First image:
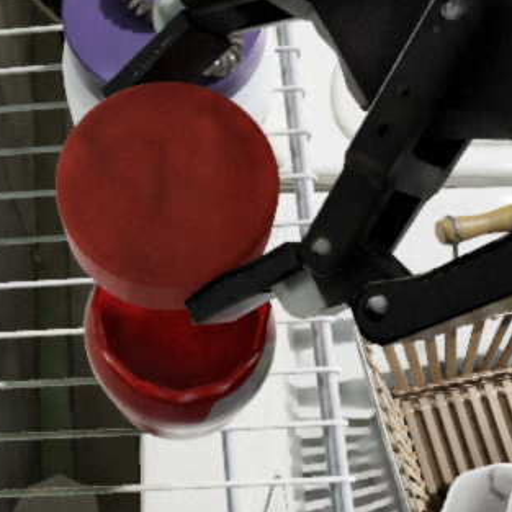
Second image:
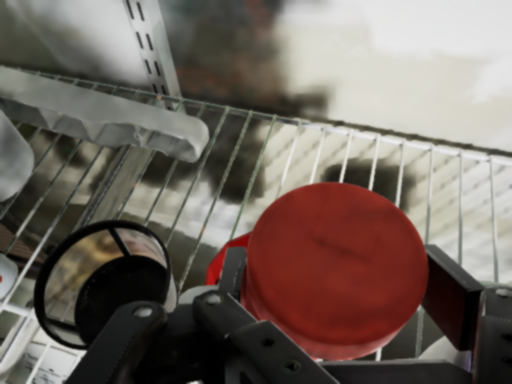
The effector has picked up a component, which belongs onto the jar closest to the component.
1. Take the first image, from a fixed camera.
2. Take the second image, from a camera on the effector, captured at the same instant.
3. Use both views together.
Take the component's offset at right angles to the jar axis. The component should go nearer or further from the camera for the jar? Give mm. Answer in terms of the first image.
Nearer, 25 mm.

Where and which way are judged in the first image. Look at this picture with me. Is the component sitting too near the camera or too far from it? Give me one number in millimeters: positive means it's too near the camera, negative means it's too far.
-25 mm

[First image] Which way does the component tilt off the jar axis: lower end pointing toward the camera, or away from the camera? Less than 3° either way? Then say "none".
none

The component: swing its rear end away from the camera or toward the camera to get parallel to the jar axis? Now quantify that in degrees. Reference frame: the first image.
0°

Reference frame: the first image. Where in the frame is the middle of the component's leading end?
[166, 210]

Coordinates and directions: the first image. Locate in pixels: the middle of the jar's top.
[180, 304]

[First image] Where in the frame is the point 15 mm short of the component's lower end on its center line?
[166, 189]

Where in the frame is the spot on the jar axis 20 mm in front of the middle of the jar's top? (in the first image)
[181, 287]

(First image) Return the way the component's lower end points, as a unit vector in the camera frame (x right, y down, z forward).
[0.08, 0.30, 0.95]

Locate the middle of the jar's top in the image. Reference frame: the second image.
[267, 285]

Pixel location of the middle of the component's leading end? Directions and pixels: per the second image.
[328, 276]

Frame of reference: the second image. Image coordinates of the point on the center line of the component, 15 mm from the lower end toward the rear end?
[333, 261]

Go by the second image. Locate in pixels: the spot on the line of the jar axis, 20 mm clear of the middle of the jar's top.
[266, 267]

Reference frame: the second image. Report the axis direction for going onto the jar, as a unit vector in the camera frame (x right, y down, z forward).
[0.04, 0.55, 0.83]

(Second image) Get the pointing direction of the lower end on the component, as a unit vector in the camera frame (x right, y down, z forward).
[0.03, 0.55, 0.83]

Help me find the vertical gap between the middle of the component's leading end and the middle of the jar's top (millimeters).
20 mm

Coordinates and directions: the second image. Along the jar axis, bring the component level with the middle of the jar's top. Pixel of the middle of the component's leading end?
[323, 294]

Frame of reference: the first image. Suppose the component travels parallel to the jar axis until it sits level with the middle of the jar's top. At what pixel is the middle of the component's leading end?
[167, 233]

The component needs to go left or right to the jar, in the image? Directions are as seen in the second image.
Left

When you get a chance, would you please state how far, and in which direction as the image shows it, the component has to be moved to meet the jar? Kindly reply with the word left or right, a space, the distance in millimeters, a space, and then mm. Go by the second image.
left 25 mm
